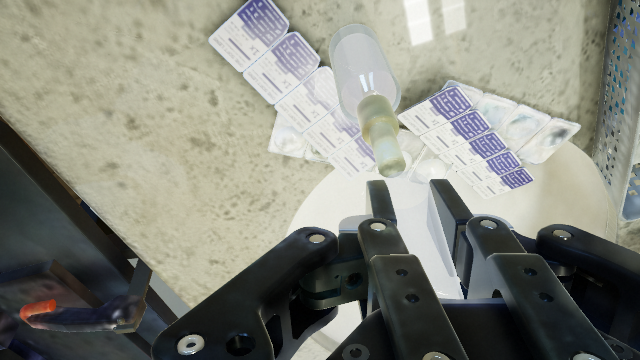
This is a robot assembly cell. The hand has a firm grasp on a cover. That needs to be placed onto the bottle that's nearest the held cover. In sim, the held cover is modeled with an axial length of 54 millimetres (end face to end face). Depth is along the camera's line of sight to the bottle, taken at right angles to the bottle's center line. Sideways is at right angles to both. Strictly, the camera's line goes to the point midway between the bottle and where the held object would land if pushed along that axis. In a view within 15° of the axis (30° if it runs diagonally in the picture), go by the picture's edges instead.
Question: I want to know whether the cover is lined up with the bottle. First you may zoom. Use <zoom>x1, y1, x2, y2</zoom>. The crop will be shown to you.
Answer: <zoom>330, 110, 480, 260</zoom>
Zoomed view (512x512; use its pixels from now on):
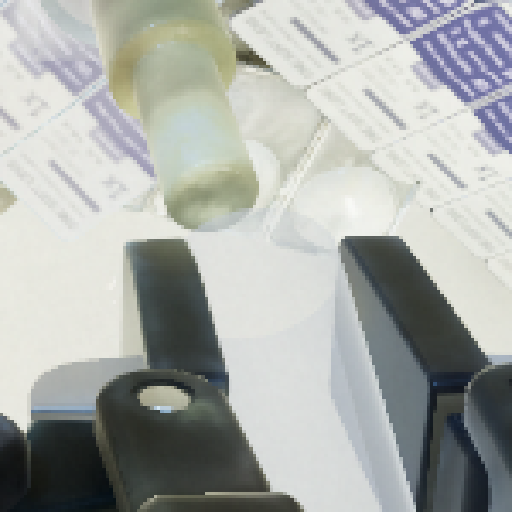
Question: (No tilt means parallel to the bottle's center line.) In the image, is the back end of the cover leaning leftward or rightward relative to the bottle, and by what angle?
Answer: Leftward, 3°
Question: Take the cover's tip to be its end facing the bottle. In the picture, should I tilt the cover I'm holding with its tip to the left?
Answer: Yes
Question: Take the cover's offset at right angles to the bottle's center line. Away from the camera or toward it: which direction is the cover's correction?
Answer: Toward the camera.
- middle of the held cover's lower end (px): (250,275)
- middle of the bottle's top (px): (213,200)
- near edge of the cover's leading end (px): (230,210)
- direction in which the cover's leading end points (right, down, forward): [-0.01, -0.65, 0.76]
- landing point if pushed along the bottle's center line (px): (228,207)
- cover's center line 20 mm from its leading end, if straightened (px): (290,397)
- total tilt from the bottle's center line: 3°
